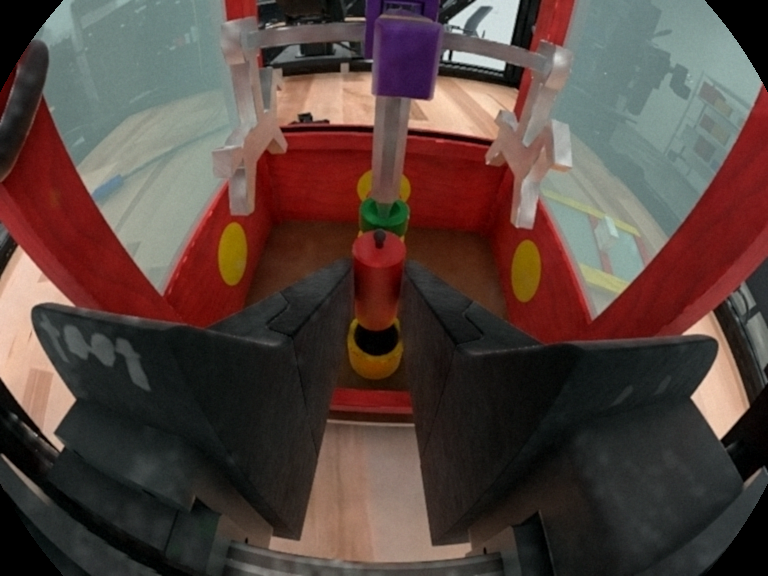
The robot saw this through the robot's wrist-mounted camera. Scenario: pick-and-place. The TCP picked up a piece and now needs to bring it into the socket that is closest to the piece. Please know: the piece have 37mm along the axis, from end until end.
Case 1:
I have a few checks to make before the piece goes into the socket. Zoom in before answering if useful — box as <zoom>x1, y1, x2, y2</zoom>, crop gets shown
<zoom>290, 190, 460, 360</zoom>
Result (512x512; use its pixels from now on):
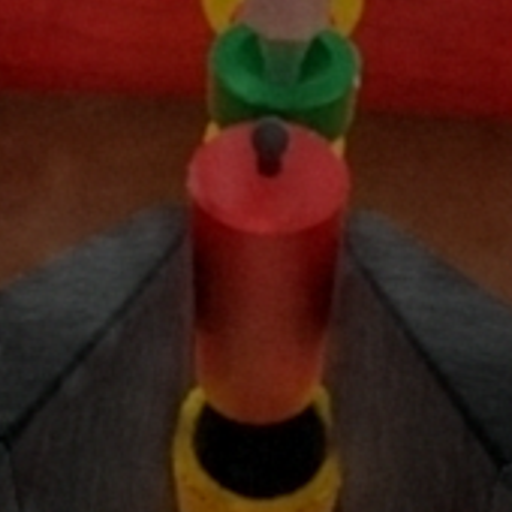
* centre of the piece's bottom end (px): (258, 373)
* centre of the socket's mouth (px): (260, 437)
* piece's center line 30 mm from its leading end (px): (268, 185)
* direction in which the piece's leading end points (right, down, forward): [-0.05, 0.62, 0.78]
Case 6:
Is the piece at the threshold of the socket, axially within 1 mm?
no
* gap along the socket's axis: 3.2 mm
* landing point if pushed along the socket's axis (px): (257, 387)
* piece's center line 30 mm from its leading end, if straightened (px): (270, 198)
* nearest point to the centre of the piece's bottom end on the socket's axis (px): (261, 425)
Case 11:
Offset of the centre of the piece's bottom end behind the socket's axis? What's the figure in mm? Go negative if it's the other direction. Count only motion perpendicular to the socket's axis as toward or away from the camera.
6.6
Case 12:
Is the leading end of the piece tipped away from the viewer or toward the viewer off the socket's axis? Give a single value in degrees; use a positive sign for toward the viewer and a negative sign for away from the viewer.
3
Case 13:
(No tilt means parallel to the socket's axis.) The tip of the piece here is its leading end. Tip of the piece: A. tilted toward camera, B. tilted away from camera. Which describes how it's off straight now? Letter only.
A
